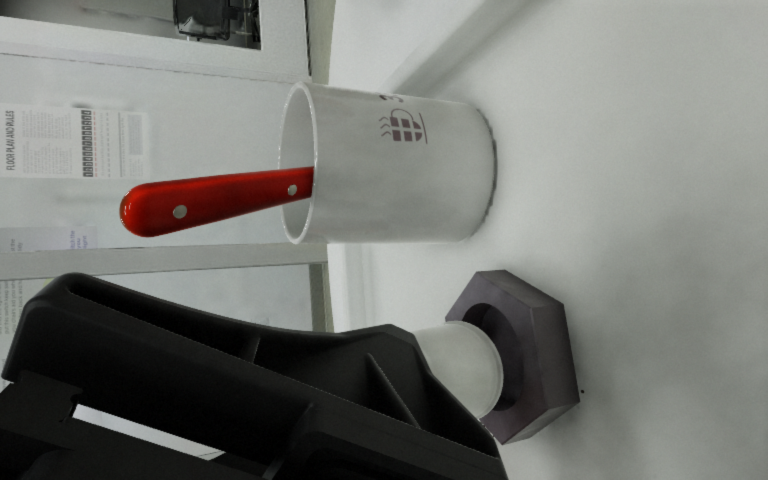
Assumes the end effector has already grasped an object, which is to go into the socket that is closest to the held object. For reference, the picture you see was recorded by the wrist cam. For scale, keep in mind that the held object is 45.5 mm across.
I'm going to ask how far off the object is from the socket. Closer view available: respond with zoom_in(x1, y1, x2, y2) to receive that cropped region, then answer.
zoom_in(350, 240, 570, 460)
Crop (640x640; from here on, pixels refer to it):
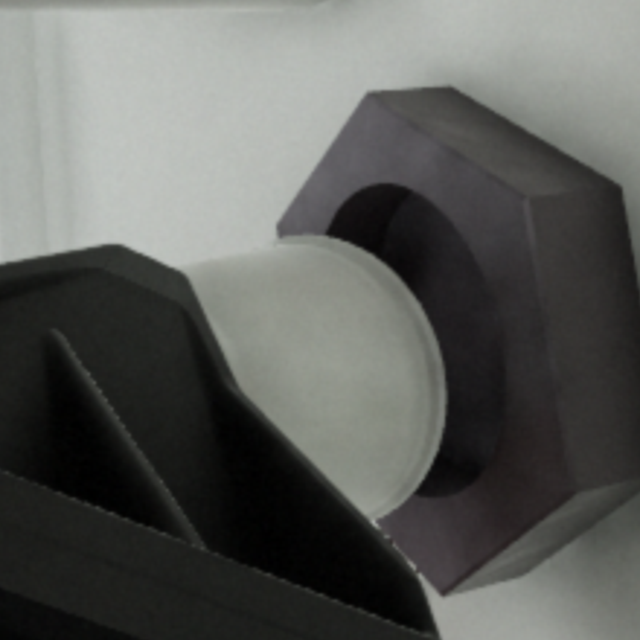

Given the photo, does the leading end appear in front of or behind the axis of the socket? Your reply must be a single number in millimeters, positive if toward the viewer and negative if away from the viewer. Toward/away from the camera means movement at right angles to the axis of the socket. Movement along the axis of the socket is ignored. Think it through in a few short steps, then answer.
Leading end at (317, 377), socket at (400, 337)
Gap along the axis ≈ 14.9 mm
Pushed straight in, it lands at (393, 364)
Its miss has a component of 13.0 px away from the viewer
Scale that way ≈ 3.48 px/mm
Offset = 13.0 / 3.48 = 3.7 mm
=> -3.7

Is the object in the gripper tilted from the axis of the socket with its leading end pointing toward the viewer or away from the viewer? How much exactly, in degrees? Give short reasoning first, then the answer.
If it were straight, the object would be seen about 59° from end-on
It's seen about 32° from end-on
Its tail end leans 59 - 32 = 27° toward the viewer, so its leading end points away from the viewer
=> away, 27°

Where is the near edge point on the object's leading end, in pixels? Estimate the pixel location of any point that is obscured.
(443, 355)

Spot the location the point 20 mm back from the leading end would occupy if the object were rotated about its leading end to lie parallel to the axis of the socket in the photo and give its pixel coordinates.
(208, 396)
